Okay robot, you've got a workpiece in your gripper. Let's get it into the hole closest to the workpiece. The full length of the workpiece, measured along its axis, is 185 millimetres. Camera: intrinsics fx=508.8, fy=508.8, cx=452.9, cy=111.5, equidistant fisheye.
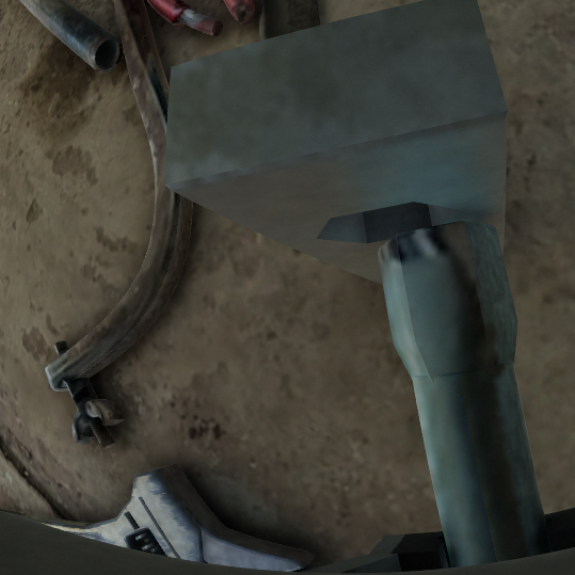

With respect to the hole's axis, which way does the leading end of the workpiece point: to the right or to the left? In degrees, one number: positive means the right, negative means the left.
1
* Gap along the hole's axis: 1.9 mm
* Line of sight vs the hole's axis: 76°
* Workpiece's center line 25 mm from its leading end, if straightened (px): (457, 346)
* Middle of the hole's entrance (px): (387, 225)
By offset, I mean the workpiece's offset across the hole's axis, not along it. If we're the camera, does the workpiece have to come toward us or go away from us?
toward us
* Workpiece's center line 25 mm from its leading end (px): (455, 346)
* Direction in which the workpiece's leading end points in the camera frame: [-0.18, -0.89, 0.42]
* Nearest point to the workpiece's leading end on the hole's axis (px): (388, 234)
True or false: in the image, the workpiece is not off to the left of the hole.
True
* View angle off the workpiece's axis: 78°
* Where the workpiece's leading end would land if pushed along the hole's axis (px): (434, 228)
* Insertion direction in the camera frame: [-0.20, -0.89, 0.42]
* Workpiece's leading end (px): (435, 236)
